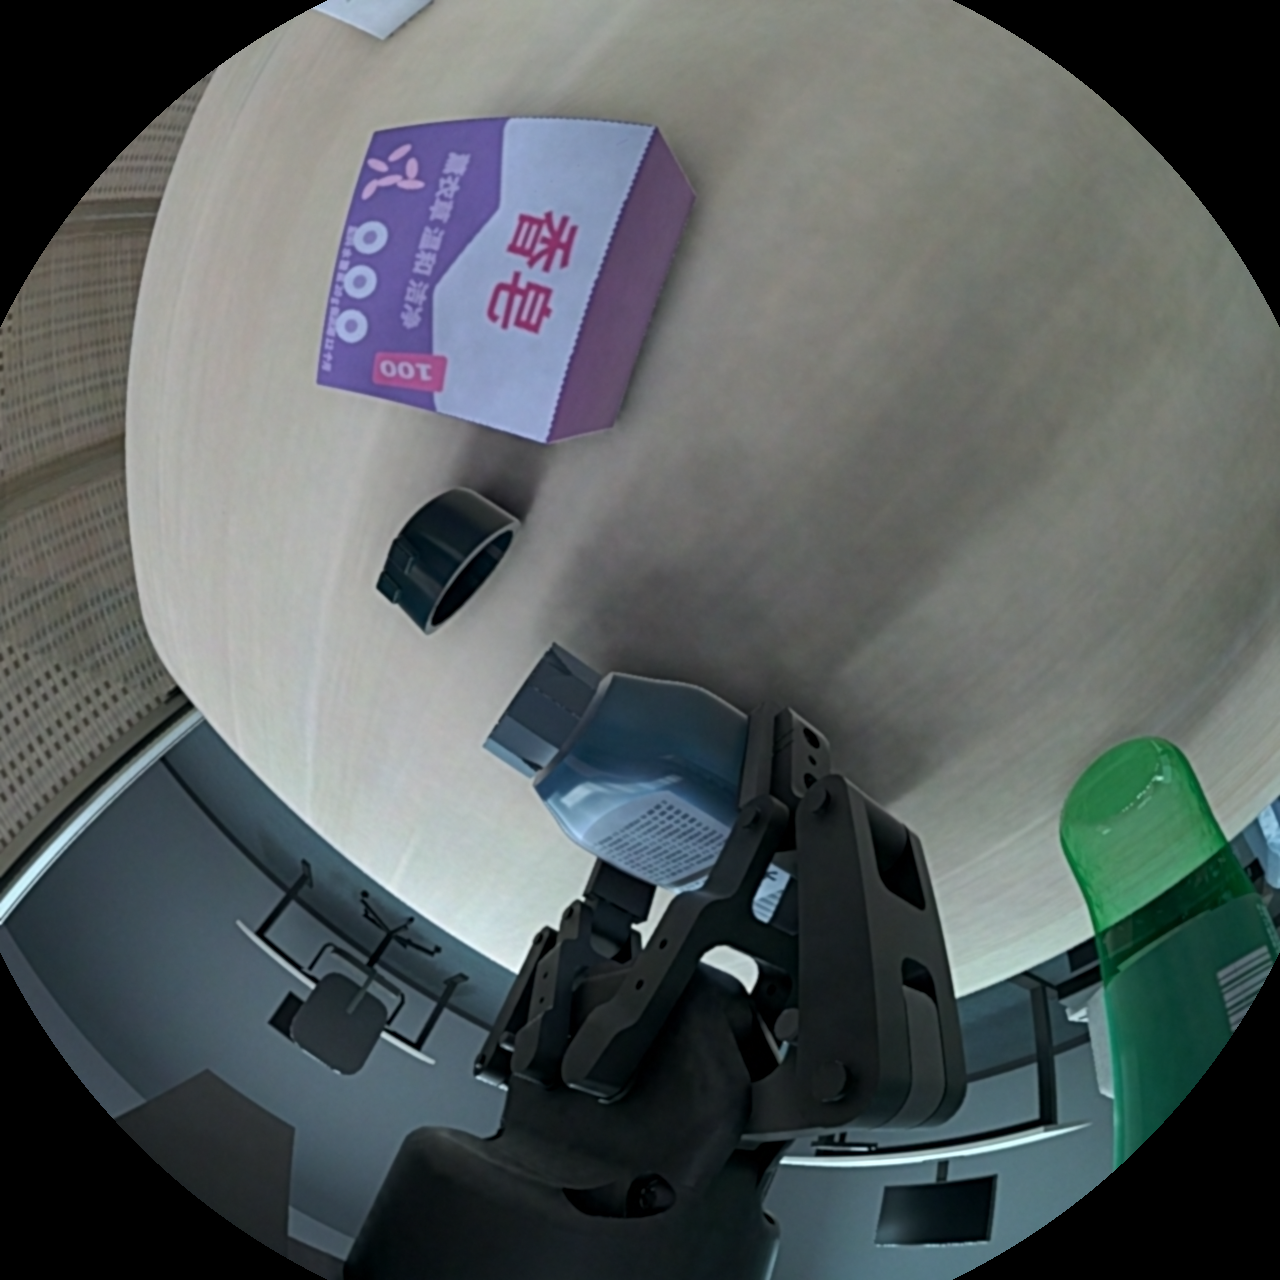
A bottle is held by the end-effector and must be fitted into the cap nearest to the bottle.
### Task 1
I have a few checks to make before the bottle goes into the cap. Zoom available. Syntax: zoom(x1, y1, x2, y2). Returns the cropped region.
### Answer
zoom(230, 320, 850, 940)
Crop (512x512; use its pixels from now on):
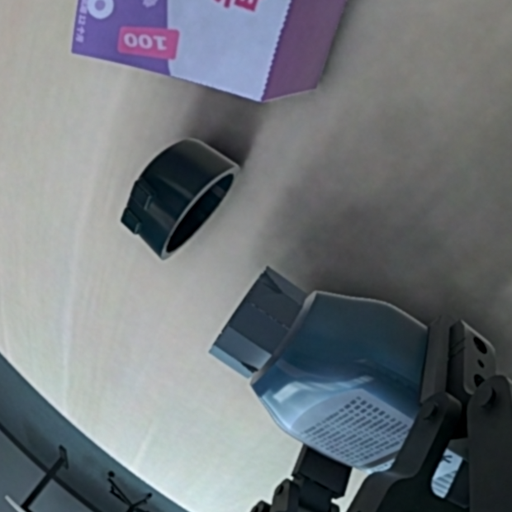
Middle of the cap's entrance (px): [200, 213]
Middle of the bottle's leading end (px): [237, 308]
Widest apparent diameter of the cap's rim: 102 px
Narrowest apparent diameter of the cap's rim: 21 px
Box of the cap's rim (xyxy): [165, 173, 233, 252]
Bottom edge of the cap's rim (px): [166, 253]
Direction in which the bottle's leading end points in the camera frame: [-0.79, -0.59, -0.16]
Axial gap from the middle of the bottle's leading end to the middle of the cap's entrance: 30.1 mm
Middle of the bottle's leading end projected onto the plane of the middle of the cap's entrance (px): [169, 249]
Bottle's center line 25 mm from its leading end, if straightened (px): [294, 354]

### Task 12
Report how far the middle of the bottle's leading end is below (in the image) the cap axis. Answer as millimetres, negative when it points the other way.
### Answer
16.1

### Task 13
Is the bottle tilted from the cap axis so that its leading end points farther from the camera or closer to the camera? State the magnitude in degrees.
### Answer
1 degree closer

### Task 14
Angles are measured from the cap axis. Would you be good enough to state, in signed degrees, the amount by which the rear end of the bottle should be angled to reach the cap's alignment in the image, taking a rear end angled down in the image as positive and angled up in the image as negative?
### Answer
+4°
